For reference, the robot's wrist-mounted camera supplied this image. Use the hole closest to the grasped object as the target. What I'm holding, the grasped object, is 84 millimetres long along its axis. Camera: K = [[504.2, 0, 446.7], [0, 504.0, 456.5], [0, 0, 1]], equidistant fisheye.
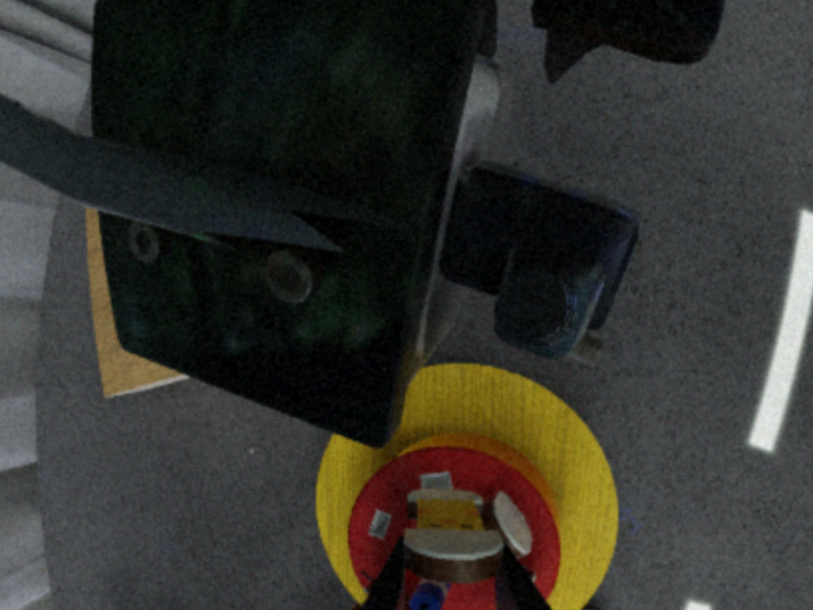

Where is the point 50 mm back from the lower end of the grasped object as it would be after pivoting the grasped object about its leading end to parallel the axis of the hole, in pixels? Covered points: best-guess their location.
(406, 534)
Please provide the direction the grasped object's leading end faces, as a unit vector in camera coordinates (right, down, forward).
[-0.06, -0.17, 0.98]
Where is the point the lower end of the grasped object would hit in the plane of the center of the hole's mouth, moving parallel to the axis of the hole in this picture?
(452, 475)
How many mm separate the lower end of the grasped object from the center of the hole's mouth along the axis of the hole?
Hard to tell from this far: probably 11 to 35 mm. A closer look would help.
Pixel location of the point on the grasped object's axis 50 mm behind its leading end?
(448, 527)
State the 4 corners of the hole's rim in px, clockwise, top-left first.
(422, 477), (447, 474), (449, 486), (424, 489)
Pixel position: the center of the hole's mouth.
(435, 481)
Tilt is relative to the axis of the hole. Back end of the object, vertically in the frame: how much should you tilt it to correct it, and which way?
3°, down
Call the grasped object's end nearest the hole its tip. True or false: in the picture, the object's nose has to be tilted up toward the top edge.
True
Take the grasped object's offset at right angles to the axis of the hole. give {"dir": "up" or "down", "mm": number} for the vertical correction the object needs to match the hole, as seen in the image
{"dir": "down", "mm": 3.6}
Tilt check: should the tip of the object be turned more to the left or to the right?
right
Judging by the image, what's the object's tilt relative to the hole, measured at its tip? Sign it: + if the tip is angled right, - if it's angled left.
-15°
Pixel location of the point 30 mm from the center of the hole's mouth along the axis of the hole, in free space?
(418, 502)
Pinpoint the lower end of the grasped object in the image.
(441, 489)
